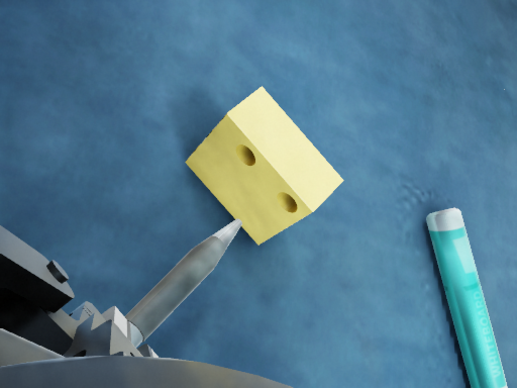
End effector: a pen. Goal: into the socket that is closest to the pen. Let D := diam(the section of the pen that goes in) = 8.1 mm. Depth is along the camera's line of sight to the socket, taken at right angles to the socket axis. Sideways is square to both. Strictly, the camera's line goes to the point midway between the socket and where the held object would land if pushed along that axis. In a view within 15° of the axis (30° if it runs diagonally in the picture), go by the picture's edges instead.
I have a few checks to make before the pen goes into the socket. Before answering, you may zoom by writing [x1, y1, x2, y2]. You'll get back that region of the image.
[150, 110, 340, 300]
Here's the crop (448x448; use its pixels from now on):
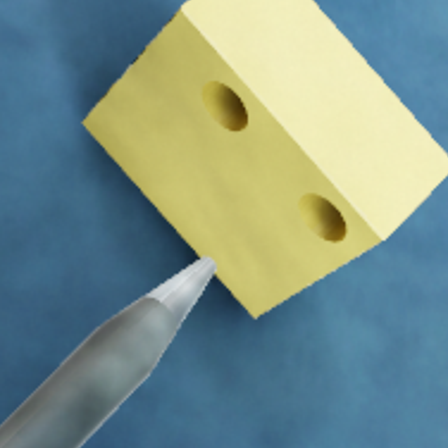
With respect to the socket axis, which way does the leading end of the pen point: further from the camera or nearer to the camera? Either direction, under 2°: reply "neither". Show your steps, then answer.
If it were straight, the pen would be seen about 60° from end-on
It's seen about 54° from end-on
Its tail end leans 60 - 54 = 6° nearer to the camera, so its leading end points further from the camera
Answer: Further
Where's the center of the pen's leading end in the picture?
[208, 263]
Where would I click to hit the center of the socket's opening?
[322, 218]
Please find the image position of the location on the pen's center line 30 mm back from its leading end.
[83, 392]
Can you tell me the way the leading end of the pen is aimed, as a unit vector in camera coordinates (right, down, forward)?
[0.55, -0.55, 0.63]
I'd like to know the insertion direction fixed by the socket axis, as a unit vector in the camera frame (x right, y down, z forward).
[0.61, -0.57, 0.54]
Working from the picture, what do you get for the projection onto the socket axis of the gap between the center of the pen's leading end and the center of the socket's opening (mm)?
22.2 mm
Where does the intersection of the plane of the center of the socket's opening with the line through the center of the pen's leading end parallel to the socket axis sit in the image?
[297, 180]
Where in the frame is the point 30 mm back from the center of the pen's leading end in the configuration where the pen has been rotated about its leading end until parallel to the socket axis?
[70, 394]
